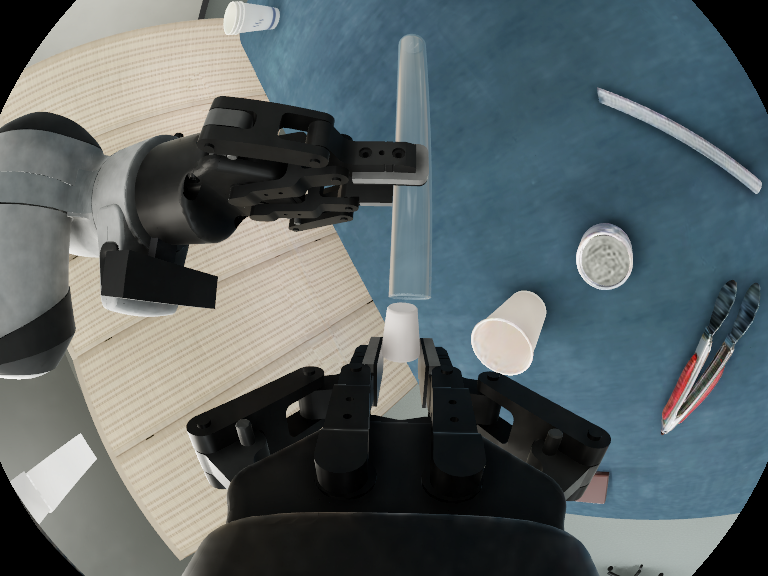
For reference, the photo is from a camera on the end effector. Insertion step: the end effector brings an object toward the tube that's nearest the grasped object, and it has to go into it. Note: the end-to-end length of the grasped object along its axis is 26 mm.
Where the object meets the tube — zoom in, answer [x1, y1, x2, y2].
[350, 260, 450, 360]
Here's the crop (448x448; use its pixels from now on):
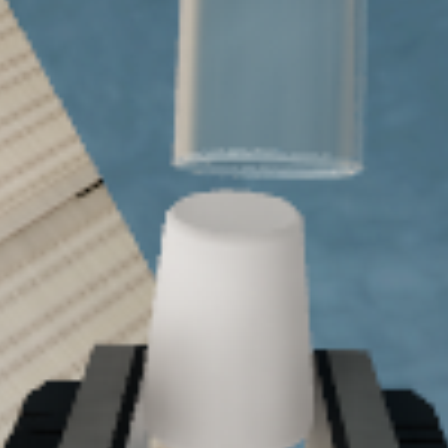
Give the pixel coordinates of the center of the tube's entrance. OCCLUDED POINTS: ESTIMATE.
[268, 170]
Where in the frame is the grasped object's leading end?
[234, 211]
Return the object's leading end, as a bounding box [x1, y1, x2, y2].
[165, 188, 303, 236]
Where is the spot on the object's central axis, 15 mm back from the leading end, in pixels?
[230, 333]
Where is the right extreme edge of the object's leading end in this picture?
[303, 214]
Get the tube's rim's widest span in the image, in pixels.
168
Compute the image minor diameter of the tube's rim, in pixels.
15
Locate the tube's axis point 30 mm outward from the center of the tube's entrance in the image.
[256, 441]
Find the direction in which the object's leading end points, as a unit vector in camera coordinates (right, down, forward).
[0.01, -0.96, -0.28]
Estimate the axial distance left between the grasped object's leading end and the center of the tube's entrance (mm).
4.6
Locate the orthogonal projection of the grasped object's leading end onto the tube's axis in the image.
[266, 212]
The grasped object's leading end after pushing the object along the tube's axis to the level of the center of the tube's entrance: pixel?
[236, 170]
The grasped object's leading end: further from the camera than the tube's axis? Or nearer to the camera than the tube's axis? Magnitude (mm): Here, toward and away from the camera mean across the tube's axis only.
Hard to tell from this view: somewhere between 5.0 mm nearer and 18.0 mm further. A closer look or another angle would help.
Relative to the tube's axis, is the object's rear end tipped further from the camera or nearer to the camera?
Further
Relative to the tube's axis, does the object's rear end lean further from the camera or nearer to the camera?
Further
